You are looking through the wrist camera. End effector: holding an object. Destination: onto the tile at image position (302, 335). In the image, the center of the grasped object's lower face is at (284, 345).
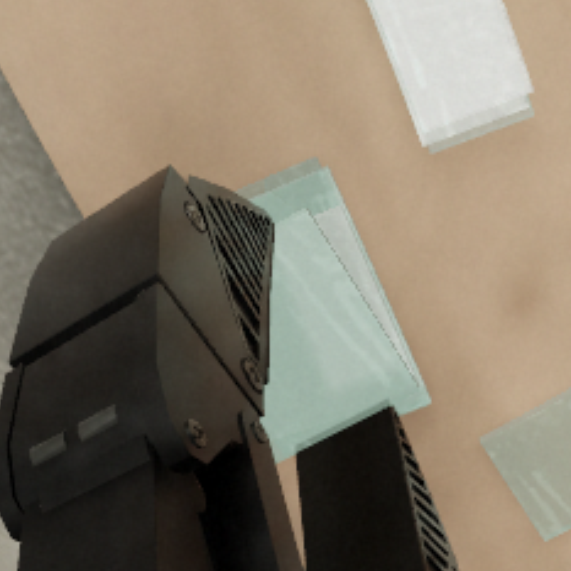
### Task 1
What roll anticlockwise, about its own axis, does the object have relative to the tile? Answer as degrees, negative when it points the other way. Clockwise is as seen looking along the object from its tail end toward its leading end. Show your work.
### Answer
Across its leading end, its midline runs from (206, 387) to (366, 300)
Matched to the tile, that would run from (200, 379) to (371, 310)
So it's rolled about 7° anticlockwise
Answer: 7

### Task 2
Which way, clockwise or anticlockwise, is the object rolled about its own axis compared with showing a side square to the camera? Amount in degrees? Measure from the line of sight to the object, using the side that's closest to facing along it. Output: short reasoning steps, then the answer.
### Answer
Across its leading end, its midline runs from (206, 387) to (366, 300)
Square to the camera, that would run from (190, 348) to (377, 341)
So it's rolled about 30° anticlockwise
Answer: anticlockwise, 30°

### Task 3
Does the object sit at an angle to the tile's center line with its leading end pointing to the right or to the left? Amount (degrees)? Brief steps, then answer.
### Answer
Leading end at (284, 345)
10 mm back along its center line: (285, 367)
If it were straight, that would be at (282, 367)
The difference has a component of 2.7 px to the right
At about 4.49 px/mm, that's 2.7 / 4.49 = 0.6 mm
Its tail end leans asin(0.6 / 10) = 3° that way, so its leading end points to the left
Answer: left, 3°

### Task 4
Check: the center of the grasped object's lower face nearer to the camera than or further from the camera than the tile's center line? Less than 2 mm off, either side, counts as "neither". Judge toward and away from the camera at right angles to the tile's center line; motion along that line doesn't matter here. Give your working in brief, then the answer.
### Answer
Leading end at (284, 345), tile at (302, 335)
Gap along the axis ≈ 14.3 mm
Pushed straight on, it lands at (286, 318)
Its miss has a component of 16.1 px nearer to the camera
Scale that way ≈ 3.5 px/mm
Offset = 16.1 / 3.5 = 4.6 mm
Answer: nearer
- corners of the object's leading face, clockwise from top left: (141, 302), (306, 206), (418, 383), (265, 461)
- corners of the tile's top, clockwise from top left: (175, 276), (342, 207), (421, 389), (268, 443)
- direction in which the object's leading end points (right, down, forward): [-0.02, -0.38, 0.93]
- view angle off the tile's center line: 28°
